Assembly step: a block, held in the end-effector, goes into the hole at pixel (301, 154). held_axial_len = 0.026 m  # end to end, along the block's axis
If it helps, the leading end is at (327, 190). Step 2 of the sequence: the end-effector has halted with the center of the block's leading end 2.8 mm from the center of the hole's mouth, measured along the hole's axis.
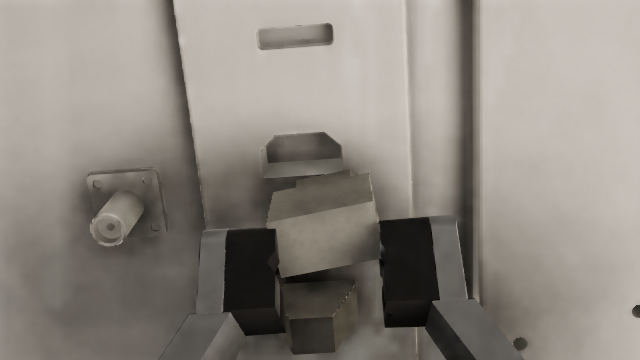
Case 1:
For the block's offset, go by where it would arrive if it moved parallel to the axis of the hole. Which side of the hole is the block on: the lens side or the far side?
the far side
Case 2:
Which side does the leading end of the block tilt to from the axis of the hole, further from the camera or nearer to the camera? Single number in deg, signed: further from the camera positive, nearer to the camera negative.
-1
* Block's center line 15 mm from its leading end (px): (326, 217)
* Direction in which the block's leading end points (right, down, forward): [0.02, -0.35, 0.94]
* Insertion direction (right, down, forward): [0.02, -0.34, 0.94]
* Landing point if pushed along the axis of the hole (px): (327, 186)
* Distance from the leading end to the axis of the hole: 9.8 mm
